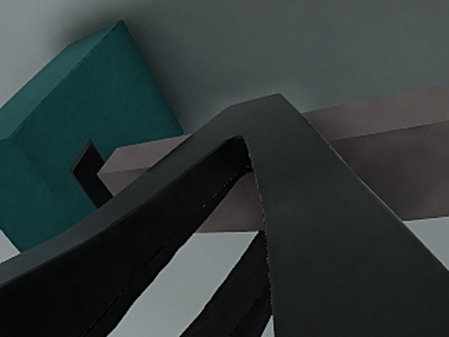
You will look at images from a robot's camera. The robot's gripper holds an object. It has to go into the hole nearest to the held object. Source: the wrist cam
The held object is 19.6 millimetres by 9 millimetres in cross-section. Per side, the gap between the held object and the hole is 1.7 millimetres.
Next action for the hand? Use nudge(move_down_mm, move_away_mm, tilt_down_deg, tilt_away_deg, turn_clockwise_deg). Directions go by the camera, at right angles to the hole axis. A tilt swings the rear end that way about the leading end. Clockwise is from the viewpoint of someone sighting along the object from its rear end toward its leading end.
nudge(-1.6, 7.3, -6, 13, 2)
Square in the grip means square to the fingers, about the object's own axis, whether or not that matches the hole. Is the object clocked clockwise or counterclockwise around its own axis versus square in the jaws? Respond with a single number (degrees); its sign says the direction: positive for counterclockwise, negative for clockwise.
1
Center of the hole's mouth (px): [105, 190]
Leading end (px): [129, 191]
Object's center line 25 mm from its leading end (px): [218, 183]
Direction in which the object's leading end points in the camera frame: [-0.78, 0.17, 0.61]
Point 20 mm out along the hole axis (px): [171, 174]
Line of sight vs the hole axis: 54°
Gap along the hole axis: 12.1 mm
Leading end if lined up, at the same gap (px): [143, 181]
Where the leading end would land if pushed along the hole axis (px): [90, 200]
